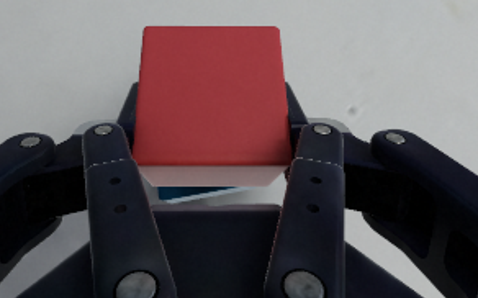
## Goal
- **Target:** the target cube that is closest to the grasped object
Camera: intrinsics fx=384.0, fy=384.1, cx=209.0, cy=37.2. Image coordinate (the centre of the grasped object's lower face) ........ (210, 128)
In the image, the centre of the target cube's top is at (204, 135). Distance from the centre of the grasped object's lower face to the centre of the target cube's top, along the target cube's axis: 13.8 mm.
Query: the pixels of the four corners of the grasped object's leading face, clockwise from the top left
(158, 77), (262, 77), (270, 186), (150, 186)
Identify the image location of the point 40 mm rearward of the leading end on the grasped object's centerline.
(211, 97)
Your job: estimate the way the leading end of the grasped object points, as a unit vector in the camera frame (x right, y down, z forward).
[-0.01, 0.48, 0.88]
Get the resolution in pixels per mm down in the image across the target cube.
2.1
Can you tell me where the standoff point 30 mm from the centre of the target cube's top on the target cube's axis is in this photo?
(202, 122)
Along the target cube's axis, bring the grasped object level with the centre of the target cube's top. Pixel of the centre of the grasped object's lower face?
(210, 134)
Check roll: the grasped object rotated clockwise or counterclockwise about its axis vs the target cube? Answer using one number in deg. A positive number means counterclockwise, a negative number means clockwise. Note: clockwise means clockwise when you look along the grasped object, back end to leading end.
-9
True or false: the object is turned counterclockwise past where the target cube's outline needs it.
False
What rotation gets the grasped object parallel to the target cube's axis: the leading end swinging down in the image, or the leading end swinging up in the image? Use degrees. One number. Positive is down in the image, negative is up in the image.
-4
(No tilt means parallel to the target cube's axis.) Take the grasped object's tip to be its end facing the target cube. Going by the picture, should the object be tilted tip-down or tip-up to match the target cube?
tip-up
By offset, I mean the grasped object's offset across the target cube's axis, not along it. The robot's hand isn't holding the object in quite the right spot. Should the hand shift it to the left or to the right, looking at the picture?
It should shift it to the left.
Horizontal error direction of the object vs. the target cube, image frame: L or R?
R
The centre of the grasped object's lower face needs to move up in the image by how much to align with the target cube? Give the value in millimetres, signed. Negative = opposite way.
-0.8
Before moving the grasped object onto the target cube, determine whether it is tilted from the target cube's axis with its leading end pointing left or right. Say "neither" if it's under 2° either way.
neither
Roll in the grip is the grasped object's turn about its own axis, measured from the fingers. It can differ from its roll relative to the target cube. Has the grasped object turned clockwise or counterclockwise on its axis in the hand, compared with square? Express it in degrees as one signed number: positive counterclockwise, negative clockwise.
0
